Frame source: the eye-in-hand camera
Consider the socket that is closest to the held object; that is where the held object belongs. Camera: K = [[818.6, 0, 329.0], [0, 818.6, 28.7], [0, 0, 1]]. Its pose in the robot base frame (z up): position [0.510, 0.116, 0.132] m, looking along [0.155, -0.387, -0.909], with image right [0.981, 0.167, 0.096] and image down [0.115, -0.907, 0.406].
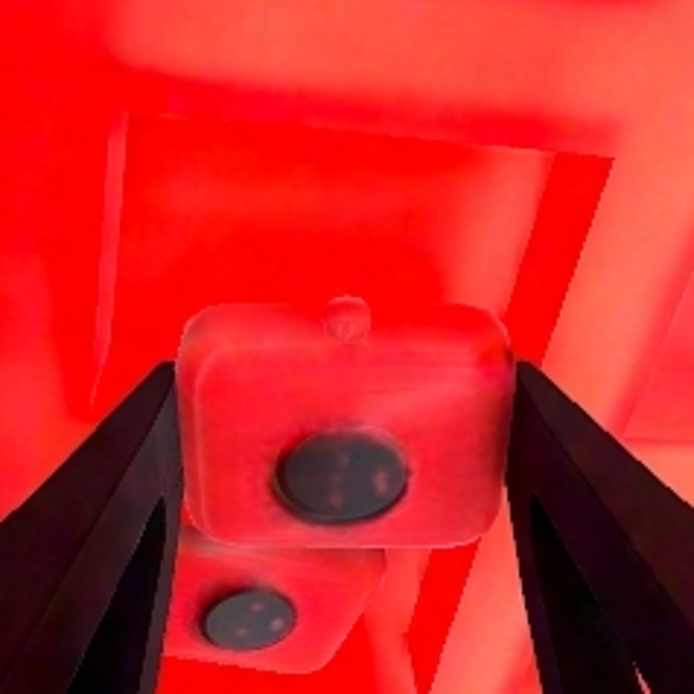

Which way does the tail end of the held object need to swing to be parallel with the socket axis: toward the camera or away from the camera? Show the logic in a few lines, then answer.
Leading end at [343, 402]
10 mm back along its center line: [345, 468]
If it were straight, that would be at [353, 471]
The difference has a component of 3.1 px toward the camera
At about 5.74 px/mm, that's 3.1 / 5.74 = 0.5 mm
Its tail end leans asin(0.5 / 10) = 3° that way, so its leading end points away from the camera
Final answer: away
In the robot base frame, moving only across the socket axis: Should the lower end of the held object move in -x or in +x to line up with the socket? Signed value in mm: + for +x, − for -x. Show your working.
Move right ≈ 1.6 mm, along [0.96, 0.28, 0.00]
Move away from the camera ≈ -14.1 mm, along [0.28, -0.96, 0.00]
x: 1.6 × 0.96 + -14.1 × 0.28 = -2.4 mm
Final answer: -2.4
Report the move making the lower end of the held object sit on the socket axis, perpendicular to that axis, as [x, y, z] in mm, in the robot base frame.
[-2.4, 14.0, 0.0]
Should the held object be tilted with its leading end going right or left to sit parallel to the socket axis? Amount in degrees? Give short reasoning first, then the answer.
Leading end at [343, 402]
10 mm back along its center line: [345, 468]
If it were straight, that would be at [353, 471]
The difference has a component of 7.5 px left
At about 8.37 px/mm, that's 7.5 / 8.37 = 0.9 mm
Its tail end leans asin(0.9 / 10) = 5° that way, so its leading end points right
Final answer: left, 5 deg
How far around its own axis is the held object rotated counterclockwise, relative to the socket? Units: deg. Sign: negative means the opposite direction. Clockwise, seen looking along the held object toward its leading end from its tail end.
9
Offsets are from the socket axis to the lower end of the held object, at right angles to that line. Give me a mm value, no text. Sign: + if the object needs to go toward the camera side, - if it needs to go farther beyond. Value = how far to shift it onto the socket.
14.1
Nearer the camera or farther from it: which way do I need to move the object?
Nearer the camera.
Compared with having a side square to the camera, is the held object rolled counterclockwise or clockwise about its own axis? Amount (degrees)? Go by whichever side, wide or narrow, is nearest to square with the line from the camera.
clockwise, 2 deg
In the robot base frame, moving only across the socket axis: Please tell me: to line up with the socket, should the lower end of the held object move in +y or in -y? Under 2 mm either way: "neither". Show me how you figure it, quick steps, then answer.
Move right ≈ 1.6 mm, along [0.96, 0.28, 0.00]
Move away from the camera ≈ -14.1 mm, along [0.28, -0.96, 0.00]
y: 1.6 × 0.28 + -14.1 × -0.96 = 14.0 mm
Final answer: +y
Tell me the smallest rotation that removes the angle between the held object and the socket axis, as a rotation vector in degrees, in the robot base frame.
[2, 6, 0]
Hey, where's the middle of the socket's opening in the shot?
[340, 291]
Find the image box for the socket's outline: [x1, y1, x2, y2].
[87, 106, 616, 433]
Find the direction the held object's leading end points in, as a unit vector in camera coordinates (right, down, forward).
[0.00, -0.37, 0.93]
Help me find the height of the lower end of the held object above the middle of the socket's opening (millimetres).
5.0 mm
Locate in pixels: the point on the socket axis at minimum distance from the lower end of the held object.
[344, 319]
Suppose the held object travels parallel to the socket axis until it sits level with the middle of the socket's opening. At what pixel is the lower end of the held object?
[339, 372]
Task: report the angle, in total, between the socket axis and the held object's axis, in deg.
6 deg
